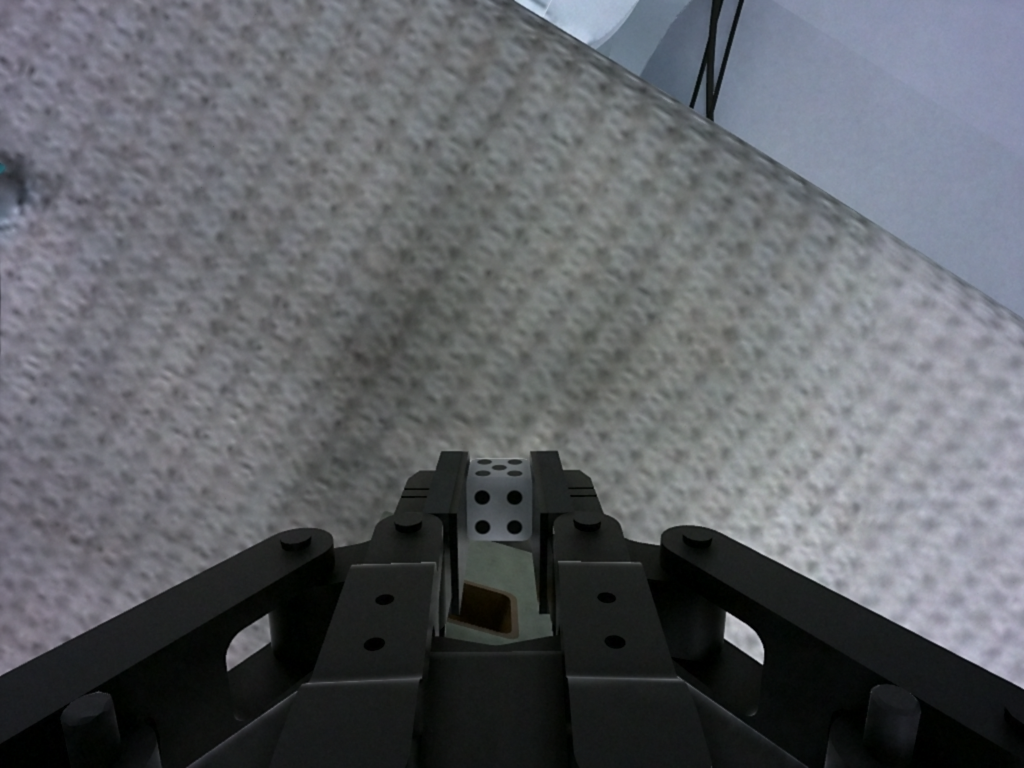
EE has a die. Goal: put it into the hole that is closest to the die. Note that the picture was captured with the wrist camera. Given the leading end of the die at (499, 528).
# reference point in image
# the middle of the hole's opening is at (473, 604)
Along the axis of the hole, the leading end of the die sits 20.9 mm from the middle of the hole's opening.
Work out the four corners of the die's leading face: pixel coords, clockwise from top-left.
(470, 514), (530, 514), (531, 543), (465, 543)

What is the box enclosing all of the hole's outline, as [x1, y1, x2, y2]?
[431, 575, 512, 635]

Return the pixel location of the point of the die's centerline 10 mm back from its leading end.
(499, 490)

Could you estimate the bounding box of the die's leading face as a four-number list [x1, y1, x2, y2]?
[465, 514, 531, 543]

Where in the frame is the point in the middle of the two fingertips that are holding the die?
(499, 499)

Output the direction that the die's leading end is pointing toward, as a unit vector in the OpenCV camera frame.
[0.00, 0.97, 0.24]

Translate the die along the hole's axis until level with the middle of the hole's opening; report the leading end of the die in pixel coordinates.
(474, 604)

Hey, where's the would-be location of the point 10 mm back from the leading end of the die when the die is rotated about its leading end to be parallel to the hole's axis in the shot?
(511, 490)

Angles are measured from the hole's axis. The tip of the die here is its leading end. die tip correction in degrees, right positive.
-17

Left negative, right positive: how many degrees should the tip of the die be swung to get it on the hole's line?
-17°

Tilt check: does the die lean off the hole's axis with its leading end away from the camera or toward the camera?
Away

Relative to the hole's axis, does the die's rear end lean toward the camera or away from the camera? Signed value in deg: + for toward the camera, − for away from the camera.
8
